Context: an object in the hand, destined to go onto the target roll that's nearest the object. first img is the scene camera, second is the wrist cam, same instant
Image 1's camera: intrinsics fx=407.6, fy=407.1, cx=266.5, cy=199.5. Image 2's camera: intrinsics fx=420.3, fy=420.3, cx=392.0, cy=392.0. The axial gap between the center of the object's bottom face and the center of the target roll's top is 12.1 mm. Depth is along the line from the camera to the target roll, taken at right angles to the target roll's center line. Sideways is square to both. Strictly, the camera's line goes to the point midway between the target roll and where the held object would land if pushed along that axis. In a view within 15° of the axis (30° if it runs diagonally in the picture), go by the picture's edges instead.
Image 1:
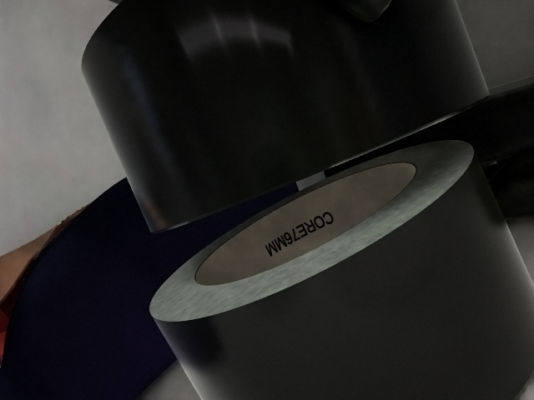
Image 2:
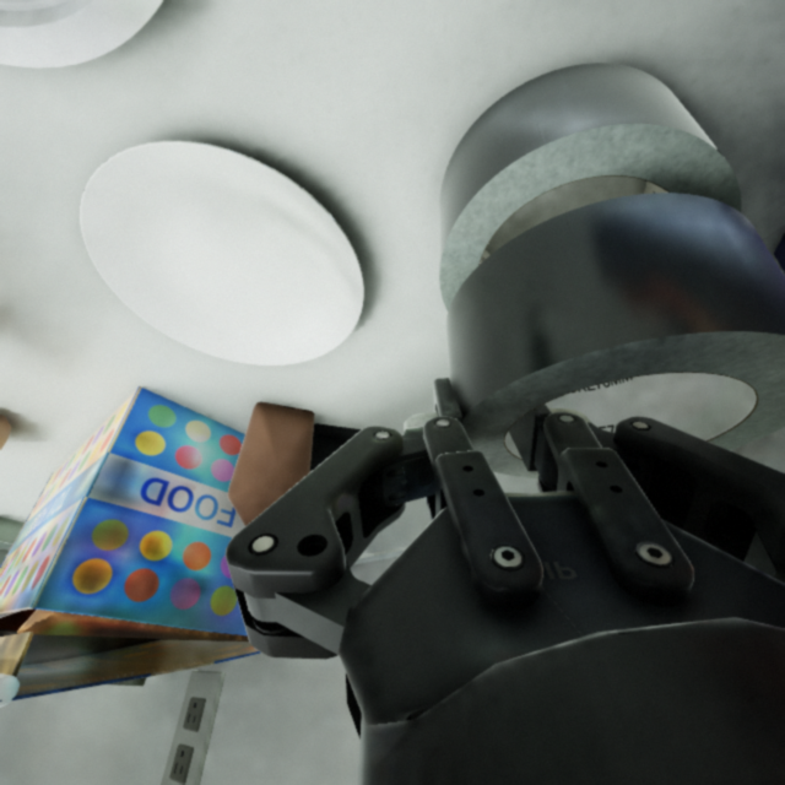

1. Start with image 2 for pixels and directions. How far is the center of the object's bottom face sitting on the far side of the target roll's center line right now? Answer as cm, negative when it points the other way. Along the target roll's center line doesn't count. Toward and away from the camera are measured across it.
1.34
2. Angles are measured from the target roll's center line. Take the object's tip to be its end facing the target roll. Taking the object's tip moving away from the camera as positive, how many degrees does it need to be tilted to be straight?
7°
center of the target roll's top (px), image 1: (300, 217)
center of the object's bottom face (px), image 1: (310, 167)
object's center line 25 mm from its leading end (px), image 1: (283, 99)
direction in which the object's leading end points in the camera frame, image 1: [0.38, 0.92, 0.06]
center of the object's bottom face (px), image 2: (585, 316)
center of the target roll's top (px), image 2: (575, 272)
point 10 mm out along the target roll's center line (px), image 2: (580, 289)
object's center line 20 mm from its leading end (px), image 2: (596, 357)
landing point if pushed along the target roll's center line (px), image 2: (579, 295)
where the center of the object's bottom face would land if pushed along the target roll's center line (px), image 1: (326, 198)
